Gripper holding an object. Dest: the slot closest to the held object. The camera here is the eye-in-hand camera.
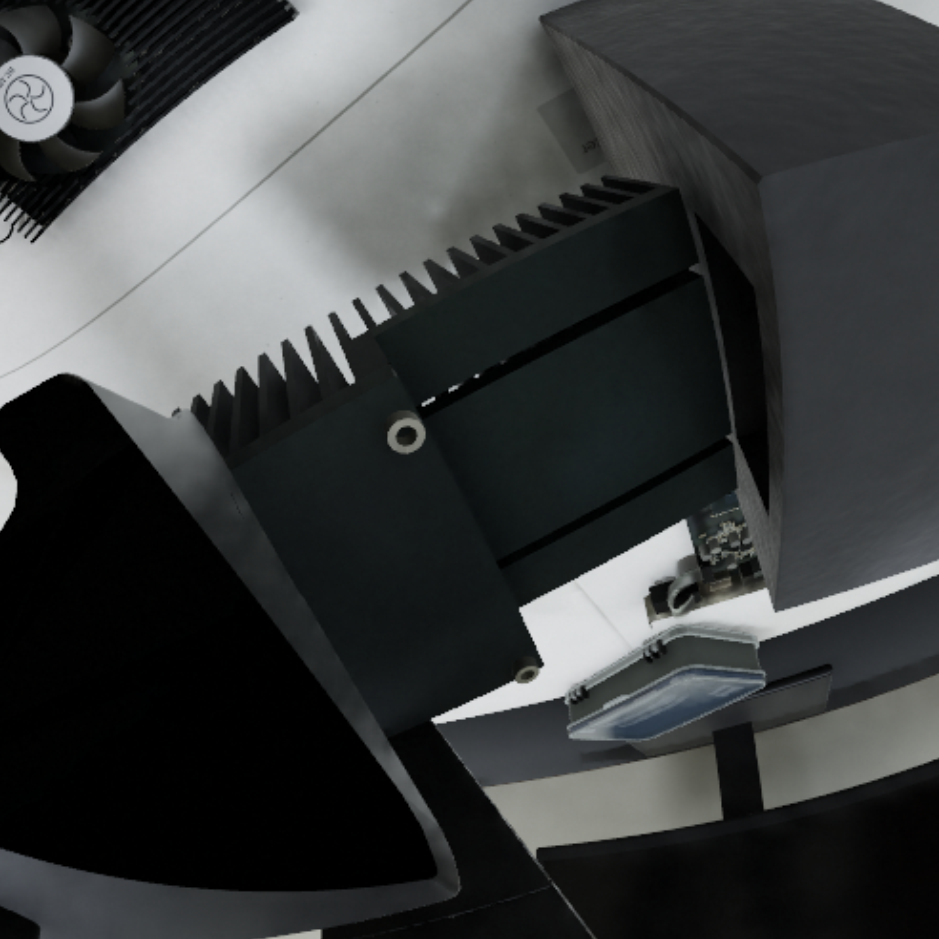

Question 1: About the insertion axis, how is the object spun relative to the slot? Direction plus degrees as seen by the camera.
CCW 13°
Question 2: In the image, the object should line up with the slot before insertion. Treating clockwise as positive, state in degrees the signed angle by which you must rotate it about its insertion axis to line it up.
+13°
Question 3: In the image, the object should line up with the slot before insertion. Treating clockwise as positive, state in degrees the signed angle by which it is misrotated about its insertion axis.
-13°
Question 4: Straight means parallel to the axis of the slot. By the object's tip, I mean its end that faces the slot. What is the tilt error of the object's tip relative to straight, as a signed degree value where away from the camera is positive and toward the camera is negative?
+18°
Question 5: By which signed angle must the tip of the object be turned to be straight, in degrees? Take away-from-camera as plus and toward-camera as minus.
-18°
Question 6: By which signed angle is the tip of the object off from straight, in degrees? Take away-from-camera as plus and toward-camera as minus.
+18°
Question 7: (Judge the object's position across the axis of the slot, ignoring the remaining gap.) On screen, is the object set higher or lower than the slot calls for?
higher
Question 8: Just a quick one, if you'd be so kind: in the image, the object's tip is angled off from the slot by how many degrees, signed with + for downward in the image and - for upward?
-8°
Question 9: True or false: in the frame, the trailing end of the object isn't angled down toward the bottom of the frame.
False
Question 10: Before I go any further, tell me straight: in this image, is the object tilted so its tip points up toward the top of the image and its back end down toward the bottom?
Yes
